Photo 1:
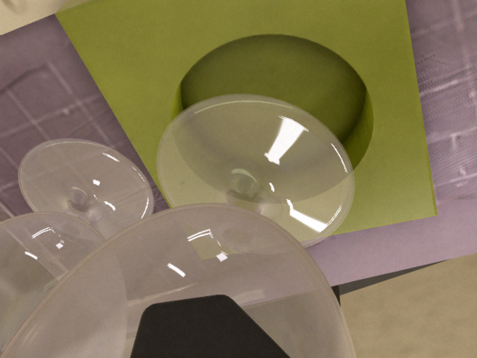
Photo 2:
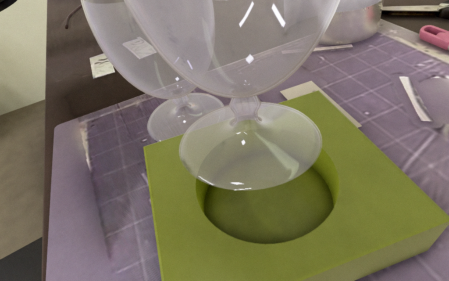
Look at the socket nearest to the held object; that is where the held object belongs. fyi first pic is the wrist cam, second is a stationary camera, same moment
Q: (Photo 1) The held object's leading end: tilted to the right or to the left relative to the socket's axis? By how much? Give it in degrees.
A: right, 7.9°
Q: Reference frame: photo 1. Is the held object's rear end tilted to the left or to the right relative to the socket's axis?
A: left
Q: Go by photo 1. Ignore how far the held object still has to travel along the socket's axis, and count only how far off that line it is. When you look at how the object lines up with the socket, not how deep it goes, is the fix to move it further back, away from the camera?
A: No
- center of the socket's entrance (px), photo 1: (270, 129)
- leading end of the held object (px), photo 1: (252, 181)
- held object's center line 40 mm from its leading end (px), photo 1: (225, 271)
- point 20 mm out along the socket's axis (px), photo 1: (269, 164)
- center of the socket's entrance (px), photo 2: (264, 176)
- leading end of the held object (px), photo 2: (248, 139)
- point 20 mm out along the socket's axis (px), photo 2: (261, 149)
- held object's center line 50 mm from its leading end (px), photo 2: (238, 32)
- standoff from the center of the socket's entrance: 22 mm
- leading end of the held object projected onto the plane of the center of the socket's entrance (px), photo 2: (252, 168)
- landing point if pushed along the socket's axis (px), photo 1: (255, 142)
